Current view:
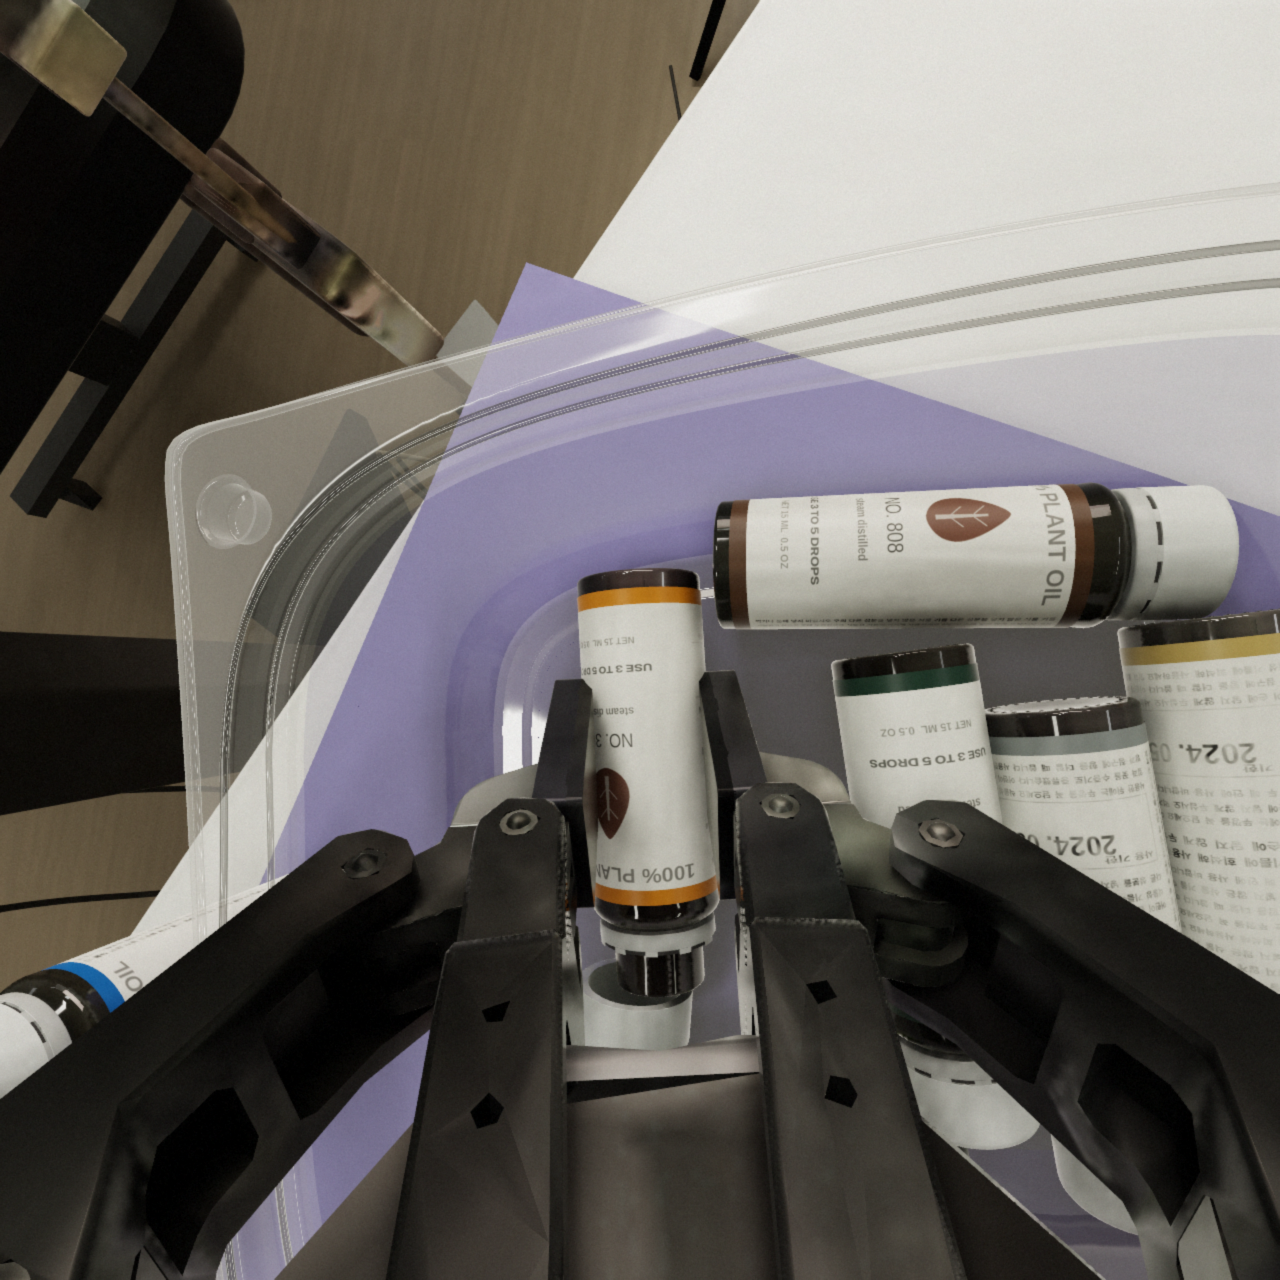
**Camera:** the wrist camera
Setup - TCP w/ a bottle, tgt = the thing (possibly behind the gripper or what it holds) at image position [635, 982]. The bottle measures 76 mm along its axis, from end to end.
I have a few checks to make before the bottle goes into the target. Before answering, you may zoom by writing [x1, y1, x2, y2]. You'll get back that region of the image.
[460, 760, 850, 1150]
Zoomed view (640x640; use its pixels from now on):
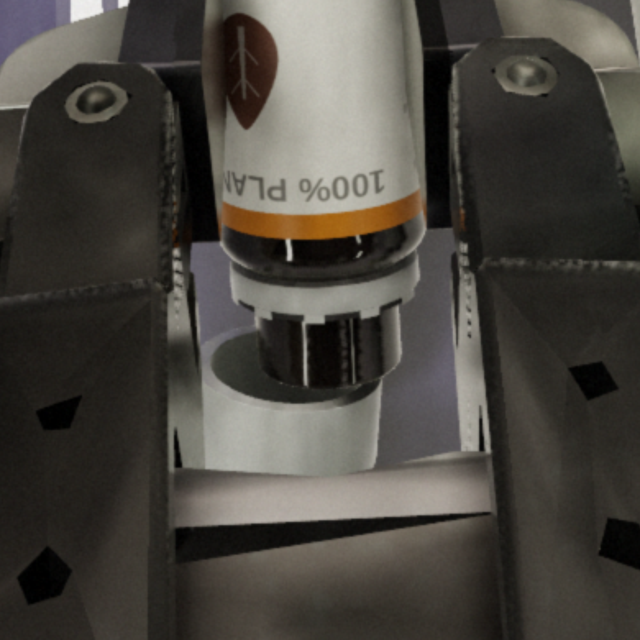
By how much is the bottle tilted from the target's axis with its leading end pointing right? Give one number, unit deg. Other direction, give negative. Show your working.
Leading end at [329, 358]
30 mm back along its center line: [314, 92]
If it were straight, that would be at [346, 94]
The difference has a component of 31.4 px left
At about 8.69 px/mm, that's 31.4 / 8.69 = 3.6 mm
Its back end leans asin(3.6 / 30) = 7° that way, so its leading end points right
Answer: 7
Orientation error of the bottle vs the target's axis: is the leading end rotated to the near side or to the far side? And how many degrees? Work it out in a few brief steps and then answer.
If it were straight, the bottle would be seen about 66° from end-on
It's seen about 68° from end-on
Its back end leans 68 - 66 = 2° to the far side, so its leading end points to the near side
Answer: near side, 2 degrees
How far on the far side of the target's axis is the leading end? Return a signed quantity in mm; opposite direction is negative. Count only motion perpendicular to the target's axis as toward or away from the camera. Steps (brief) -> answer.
Leading end at [329, 358], target at [288, 364]
Gap along the axis ≈ 1.3 mm
Pushed straight in, it lands at [328, 369]
Its miss has a component of 2.1 px to the near side
Scale that way ≈ 4.06 px/mm
Offset = 2.1 / 4.06 = 0.5 mm
Answer: -0.5
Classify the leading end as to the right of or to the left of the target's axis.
right
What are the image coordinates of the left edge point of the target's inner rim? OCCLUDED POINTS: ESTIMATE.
[210, 357]
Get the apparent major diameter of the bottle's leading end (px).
144 px
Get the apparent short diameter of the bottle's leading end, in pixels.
61 px
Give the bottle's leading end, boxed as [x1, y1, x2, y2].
[257, 329, 401, 391]
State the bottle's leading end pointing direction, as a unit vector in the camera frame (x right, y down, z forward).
[0.06, 1.00, -0.06]
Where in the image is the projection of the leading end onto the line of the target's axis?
[289, 353]
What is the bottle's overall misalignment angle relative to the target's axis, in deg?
7 degrees
